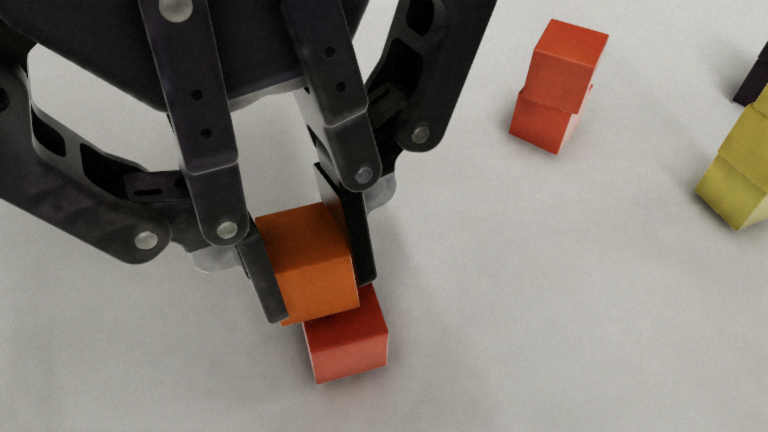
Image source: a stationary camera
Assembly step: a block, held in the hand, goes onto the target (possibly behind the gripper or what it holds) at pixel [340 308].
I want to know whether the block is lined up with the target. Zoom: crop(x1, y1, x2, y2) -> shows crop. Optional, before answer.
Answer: crop(200, 170, 440, 410)
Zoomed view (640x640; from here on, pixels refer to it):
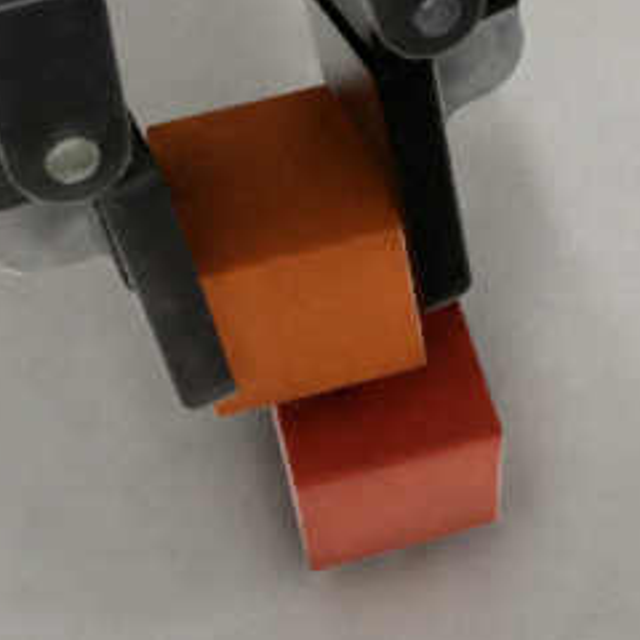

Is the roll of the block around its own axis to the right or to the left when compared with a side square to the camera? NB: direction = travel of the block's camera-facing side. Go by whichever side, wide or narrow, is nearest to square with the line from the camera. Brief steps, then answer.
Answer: Across its lower end, its midline runs from (202, 338) to (405, 286)
Square to the camera, that would run from (203, 340) to (404, 284)
So it's rolled about 2° to the left
Answer: Left

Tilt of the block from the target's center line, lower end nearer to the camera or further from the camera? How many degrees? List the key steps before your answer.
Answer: Lower end at (304, 312)
20 mm back along its center line: (276, 207)
If it were straight, that would be at (291, 219)
The difference has a component of 15.5 px further from the camera
At about 7.14 px/mm, that's 15.5 / 7.14 = 2.2 mm
Its tail end leans asin(2.2 / 20) = 6° that way, so its lower end points nearer to the camera
Answer: Nearer, 6 degrees

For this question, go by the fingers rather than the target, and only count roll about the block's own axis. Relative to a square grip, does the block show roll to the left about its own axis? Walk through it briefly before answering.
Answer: Across its lower end, its midline runs from (202, 338) to (405, 286)
Square in the fingers, that would run from (207, 354) to (398, 271)
So it's rolled about 12° to the left
Answer: Yes

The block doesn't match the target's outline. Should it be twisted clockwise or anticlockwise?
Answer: anticlockwise

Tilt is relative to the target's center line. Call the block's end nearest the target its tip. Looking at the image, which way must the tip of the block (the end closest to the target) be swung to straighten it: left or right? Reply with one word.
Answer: left

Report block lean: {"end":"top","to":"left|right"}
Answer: {"end":"top","to":"left"}

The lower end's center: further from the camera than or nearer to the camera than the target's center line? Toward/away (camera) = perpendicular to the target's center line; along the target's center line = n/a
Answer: Further

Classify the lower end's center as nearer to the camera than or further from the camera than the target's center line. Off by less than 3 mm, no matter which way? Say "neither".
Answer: Further

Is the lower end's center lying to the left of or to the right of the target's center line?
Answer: Left

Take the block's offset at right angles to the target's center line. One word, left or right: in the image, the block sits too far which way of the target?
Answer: left
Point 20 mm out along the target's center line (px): (368, 281)
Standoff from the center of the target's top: 3.2 mm
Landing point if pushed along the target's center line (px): (306, 325)
